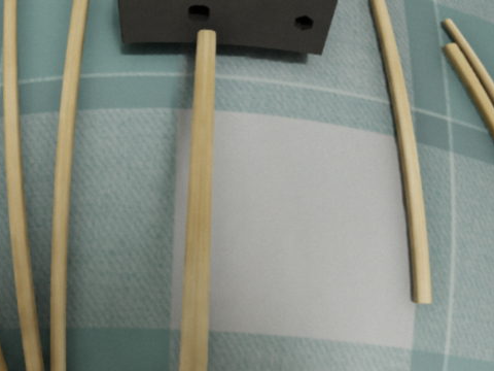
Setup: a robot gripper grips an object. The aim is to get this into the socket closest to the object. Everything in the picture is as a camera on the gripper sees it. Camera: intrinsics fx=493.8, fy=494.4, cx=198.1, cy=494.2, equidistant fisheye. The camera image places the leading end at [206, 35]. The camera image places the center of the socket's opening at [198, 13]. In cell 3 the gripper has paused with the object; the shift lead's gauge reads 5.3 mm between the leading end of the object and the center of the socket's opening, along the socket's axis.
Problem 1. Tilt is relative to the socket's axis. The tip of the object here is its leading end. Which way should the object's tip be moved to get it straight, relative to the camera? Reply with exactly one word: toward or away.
toward
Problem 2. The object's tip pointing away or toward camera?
away
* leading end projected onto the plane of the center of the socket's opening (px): [207, 27]
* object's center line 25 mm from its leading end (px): [204, 80]
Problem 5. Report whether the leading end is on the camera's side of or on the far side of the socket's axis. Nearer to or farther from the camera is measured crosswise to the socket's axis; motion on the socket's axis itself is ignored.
far side
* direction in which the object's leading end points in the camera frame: [0.03, -0.99, 0.11]
